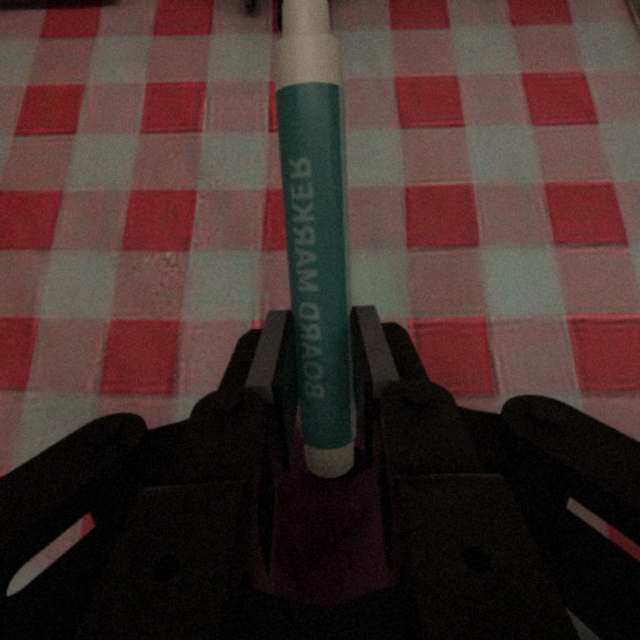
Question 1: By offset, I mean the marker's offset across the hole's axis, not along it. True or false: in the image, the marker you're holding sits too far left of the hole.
True
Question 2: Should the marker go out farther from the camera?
Yes
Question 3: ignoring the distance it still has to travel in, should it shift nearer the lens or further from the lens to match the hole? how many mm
further from the lens, 4.9 mm
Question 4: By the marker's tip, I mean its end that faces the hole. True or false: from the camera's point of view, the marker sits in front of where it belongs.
True
